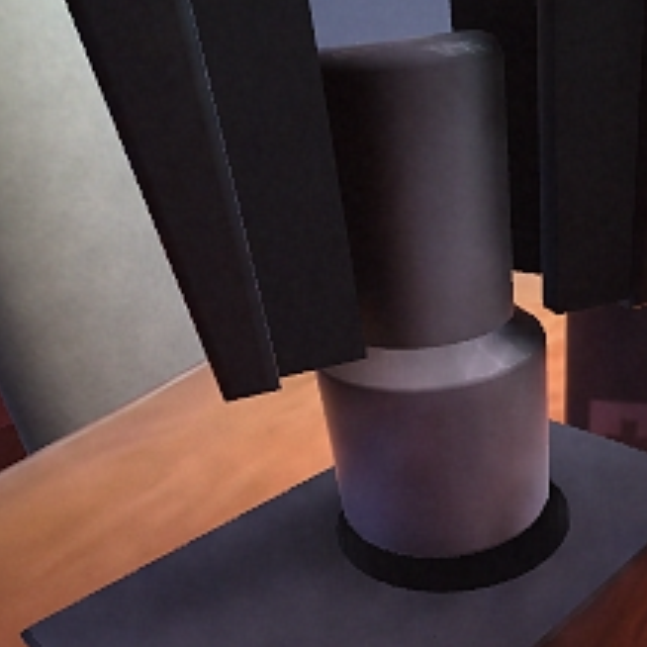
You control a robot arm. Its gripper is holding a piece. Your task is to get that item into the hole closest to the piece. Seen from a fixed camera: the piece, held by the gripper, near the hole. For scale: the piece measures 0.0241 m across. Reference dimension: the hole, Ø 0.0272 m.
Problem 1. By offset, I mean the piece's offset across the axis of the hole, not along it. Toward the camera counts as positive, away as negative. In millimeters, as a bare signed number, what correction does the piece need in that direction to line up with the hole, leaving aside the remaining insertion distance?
1.7
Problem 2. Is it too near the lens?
No
